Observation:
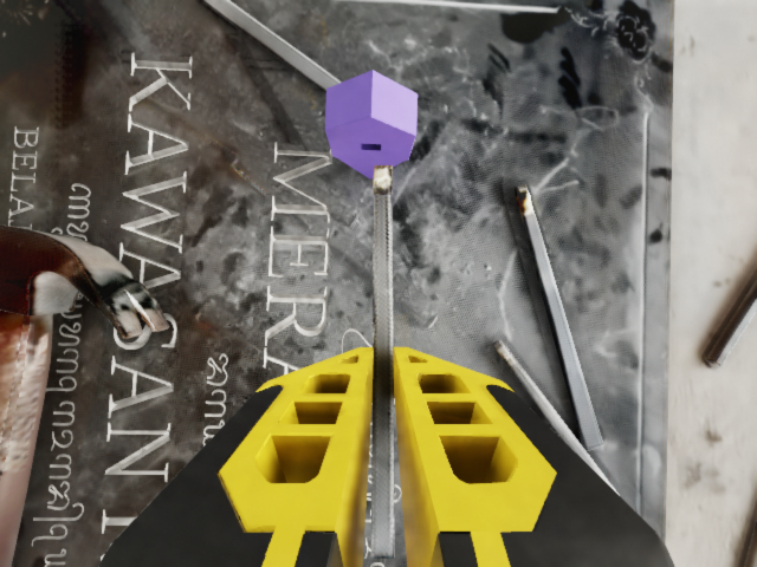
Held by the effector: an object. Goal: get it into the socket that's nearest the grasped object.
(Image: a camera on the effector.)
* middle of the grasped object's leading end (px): (383, 165)
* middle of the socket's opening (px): (370, 147)
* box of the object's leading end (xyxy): [374, 164, 392, 166]
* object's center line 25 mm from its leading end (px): (383, 233)
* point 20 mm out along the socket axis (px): (369, 193)
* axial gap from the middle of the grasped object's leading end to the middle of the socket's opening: 15.6 mm
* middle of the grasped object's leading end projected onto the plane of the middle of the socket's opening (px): (384, 123)
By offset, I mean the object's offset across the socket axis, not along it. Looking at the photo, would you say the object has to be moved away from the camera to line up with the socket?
Yes
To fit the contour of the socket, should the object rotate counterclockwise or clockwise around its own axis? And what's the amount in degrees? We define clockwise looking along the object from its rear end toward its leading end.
Can't tell exactly from this view: probably between 20° clockwise and 8° counterclockwise. I'd look again from closer, or from another side.
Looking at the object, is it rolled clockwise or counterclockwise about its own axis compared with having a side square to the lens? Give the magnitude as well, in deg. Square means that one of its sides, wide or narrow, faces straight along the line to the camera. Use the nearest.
Can't tell exactly from this view: probably between 14° clockwise and 14° counterclockwise. I'd look again from closer, or from another side.
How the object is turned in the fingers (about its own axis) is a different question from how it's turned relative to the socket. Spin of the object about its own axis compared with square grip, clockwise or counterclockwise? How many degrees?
Can't tell exactly from this view: probably between 17° clockwise and 11° counterclockwise. A closer look or another angle would help.
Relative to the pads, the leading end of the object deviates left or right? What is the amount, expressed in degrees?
0°
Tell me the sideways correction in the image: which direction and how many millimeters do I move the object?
Left, 5.1 mm
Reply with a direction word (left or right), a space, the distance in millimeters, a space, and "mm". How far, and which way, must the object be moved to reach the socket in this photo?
left 5.1 mm
